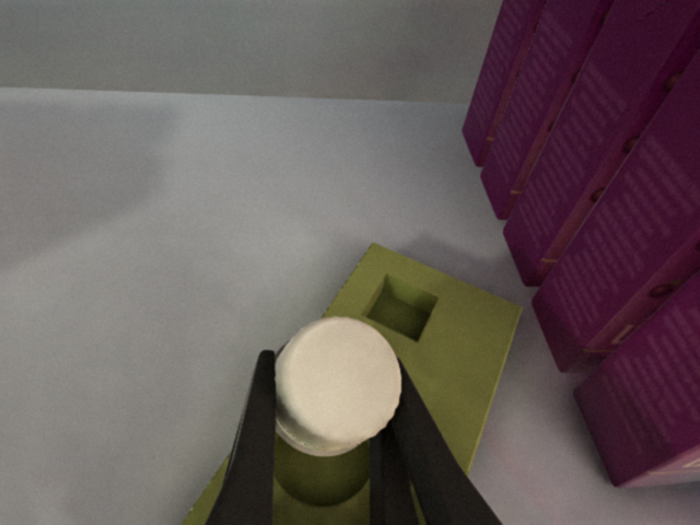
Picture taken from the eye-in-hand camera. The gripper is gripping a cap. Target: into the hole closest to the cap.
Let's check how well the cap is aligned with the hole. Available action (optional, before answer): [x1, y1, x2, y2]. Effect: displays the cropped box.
[200, 235, 490, 525]
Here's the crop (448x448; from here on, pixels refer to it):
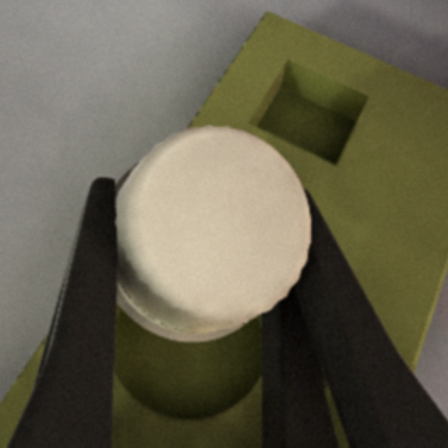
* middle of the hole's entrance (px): (190, 328)
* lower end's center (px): (190, 241)
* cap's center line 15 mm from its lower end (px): (214, 223)
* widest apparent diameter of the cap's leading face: 192 px
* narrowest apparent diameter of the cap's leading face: 181 px
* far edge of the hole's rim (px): (199, 249)
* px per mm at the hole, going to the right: 4.9
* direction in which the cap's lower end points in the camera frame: [-0.30, 0.42, 0.86]
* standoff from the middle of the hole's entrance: 31 mm
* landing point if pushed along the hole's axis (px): (184, 304)
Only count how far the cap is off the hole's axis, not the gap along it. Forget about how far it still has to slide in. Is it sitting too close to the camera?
No
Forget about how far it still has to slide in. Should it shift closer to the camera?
Yes
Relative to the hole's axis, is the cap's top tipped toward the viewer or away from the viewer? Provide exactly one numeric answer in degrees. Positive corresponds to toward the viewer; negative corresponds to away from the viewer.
+12
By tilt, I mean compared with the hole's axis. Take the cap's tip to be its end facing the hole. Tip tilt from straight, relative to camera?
12° away from the camera.
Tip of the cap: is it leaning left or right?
Left.
